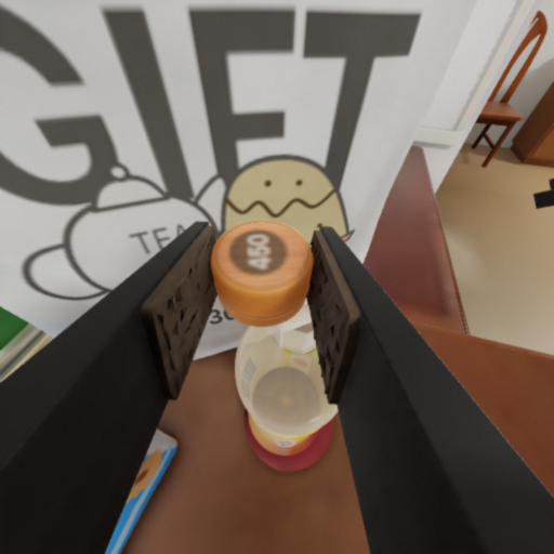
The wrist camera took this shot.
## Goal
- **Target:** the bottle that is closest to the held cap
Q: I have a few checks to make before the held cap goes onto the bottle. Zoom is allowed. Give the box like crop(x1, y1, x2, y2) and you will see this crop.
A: crop(160, 180, 410, 430)
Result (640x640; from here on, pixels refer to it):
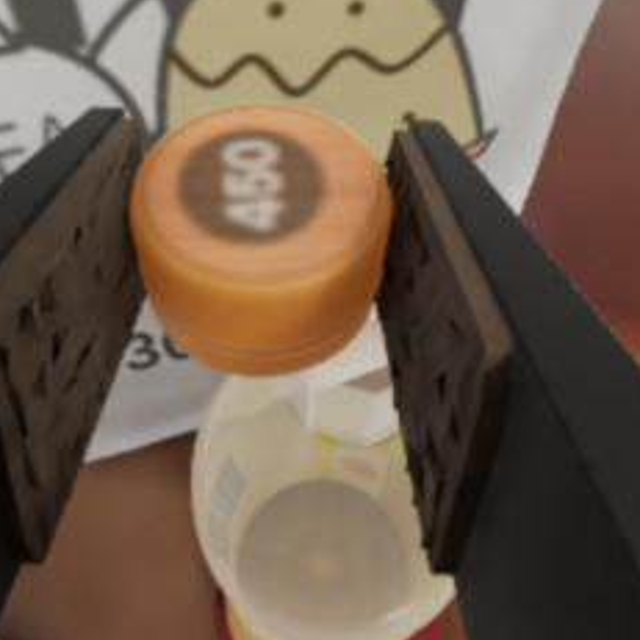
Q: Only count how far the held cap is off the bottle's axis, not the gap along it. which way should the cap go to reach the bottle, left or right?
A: right
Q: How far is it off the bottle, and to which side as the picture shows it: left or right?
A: 14.9 mm to the left
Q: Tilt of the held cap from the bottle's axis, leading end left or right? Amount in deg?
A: 2 degrees left
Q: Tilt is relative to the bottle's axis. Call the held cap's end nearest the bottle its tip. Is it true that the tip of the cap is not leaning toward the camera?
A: Yes
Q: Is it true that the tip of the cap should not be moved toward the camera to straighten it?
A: No
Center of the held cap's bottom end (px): [263, 273]
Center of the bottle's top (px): [362, 324]
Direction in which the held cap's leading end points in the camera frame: [-0.04, 0.59, 0.80]
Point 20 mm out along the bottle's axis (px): [376, 238]
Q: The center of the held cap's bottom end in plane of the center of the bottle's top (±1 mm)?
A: No
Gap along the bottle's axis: 0.0113 m
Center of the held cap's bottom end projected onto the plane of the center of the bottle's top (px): [265, 319]
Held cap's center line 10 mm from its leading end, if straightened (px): [260, 225]
